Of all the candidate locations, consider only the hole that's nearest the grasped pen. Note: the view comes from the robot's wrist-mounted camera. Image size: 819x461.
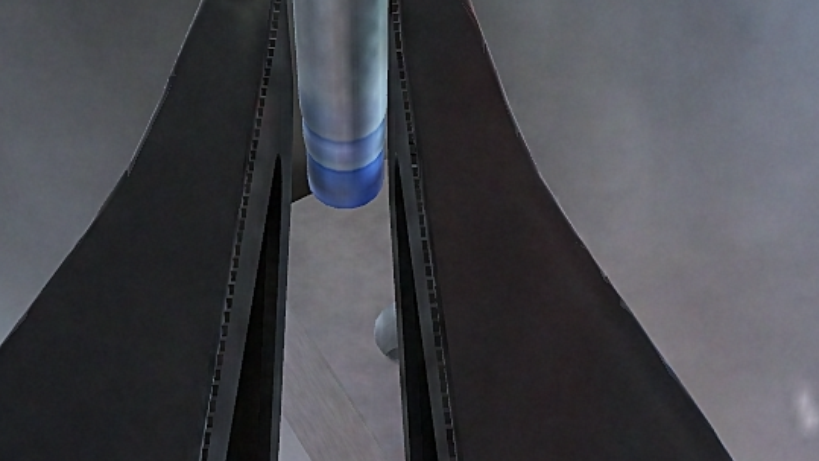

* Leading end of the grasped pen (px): (346, 181)
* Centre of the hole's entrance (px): (412, 331)
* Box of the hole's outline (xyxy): [373, 298, 452, 364]
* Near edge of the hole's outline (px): (413, 365)
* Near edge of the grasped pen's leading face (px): (345, 212)
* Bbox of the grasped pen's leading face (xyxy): [309, 152, 383, 211]
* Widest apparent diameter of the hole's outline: 79 px
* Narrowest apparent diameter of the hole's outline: 66 px
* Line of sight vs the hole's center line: 32 deg
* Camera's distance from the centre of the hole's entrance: 20.0 cm
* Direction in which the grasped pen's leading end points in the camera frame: [-0.03, 0.64, 0.77]
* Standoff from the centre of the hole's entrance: 3.52 cm
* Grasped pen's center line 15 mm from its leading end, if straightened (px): (343, 84)
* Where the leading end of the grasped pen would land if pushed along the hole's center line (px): (351, 364)
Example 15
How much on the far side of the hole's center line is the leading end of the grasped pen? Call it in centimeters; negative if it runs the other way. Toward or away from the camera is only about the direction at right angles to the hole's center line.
-0.45
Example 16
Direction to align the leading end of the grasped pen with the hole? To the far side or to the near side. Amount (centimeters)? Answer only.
Far side, 0.45 cm
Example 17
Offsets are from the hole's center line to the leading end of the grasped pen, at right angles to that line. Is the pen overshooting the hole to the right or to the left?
left
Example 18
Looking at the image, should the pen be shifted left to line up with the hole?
No
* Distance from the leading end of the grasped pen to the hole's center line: 0.85 cm
